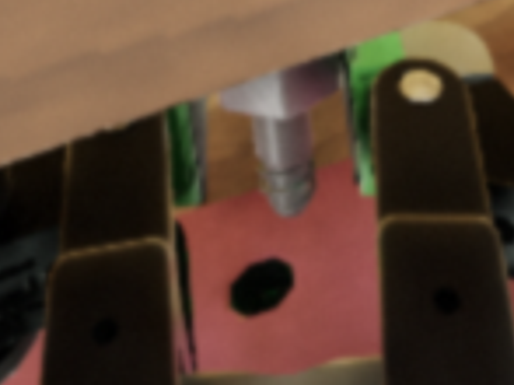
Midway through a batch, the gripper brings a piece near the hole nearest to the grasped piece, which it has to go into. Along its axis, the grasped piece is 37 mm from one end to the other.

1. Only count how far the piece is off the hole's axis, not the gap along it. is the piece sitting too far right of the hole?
yes

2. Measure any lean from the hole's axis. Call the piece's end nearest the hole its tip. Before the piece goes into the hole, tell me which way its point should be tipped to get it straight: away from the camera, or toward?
Toward

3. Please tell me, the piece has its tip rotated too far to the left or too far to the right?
Too far to the left.

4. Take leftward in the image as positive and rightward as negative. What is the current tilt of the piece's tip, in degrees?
14°

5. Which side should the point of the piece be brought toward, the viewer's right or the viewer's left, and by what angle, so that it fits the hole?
The viewer's right, 14°
